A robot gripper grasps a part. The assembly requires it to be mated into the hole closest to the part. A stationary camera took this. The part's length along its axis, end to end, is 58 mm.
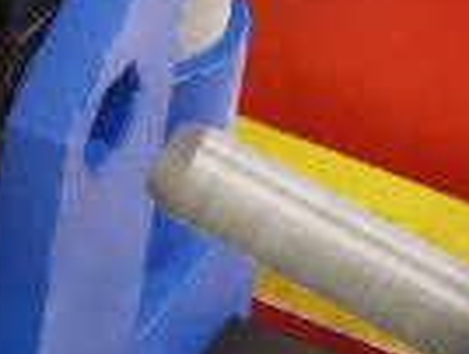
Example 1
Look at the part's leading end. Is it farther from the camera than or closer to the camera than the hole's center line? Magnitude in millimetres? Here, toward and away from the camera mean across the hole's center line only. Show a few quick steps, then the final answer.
Leading end at [161, 155], hole at [112, 121]
Gap along the axis ≈ 6.0 mm
Pushed straight in, it lands at [95, 128]
Its miss has a component of 12.8 px closer to the camera
Scale that way ≈ 3.84 px/mm
Offset = 12.8 / 3.84 = 3.3 mm
=> Closer, 3.3 mm
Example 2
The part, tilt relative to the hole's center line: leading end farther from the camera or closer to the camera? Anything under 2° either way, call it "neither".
Closer
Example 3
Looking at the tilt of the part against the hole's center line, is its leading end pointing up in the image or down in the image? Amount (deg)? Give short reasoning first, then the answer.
Leading end at [161, 155]
20 mm back along its center line: [381, 275]
If it were straight, that would be at [387, 248]
The difference has a component of 27.9 px down in the image
At about 12.68 px/mm, that's 27.9 / 12.68 = 2.2 mm
Its rear end leans asin(2.2 / 20) = 6° that way, so its leading end points up in the image
=> Up, 6°
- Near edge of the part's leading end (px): [158, 156]
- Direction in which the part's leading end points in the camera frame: [-0.88, -0.47, 0.06]
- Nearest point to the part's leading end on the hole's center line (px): [177, 148]
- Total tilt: 16°
